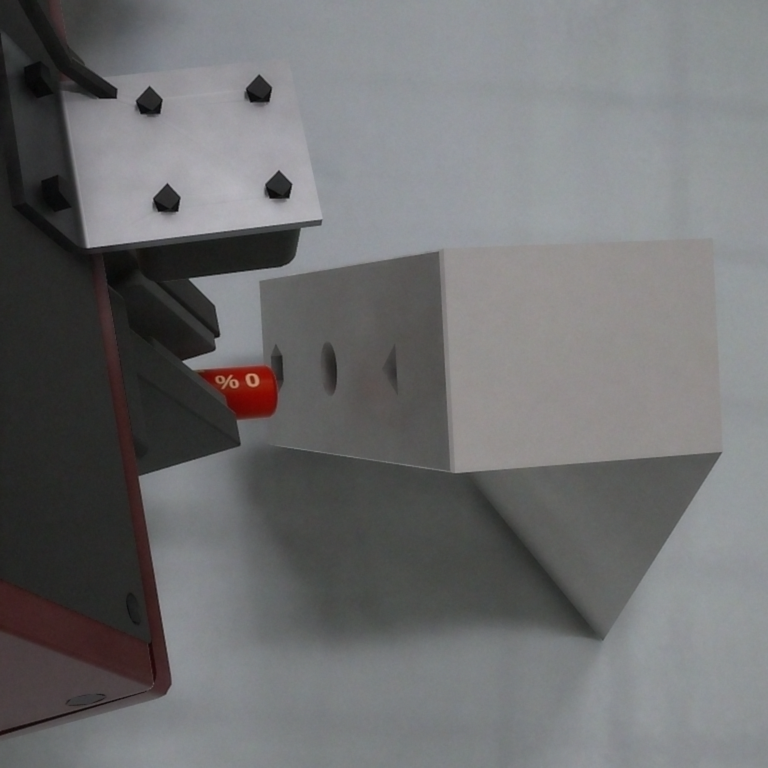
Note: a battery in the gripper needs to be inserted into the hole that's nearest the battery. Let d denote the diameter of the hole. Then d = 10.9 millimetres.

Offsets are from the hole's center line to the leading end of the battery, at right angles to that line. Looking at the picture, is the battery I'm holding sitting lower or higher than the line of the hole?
lower
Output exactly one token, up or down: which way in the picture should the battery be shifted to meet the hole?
up
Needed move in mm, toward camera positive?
-2 mm
